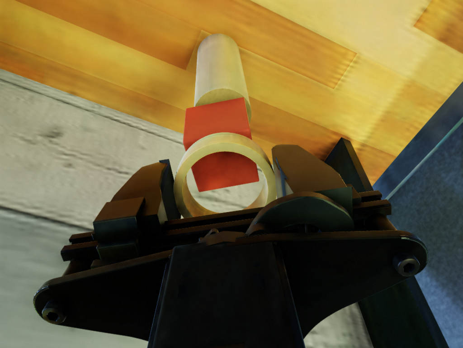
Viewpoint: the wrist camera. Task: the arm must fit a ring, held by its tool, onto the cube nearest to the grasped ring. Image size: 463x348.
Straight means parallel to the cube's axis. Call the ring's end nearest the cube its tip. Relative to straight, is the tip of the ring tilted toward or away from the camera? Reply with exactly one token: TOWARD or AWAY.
AWAY
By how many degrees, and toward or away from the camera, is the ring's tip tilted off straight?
16 degrees, away from the camera.
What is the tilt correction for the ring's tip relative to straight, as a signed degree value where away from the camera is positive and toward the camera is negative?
-16°
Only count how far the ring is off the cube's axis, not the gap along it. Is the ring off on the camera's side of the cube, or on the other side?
the other side
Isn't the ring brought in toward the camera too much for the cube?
No
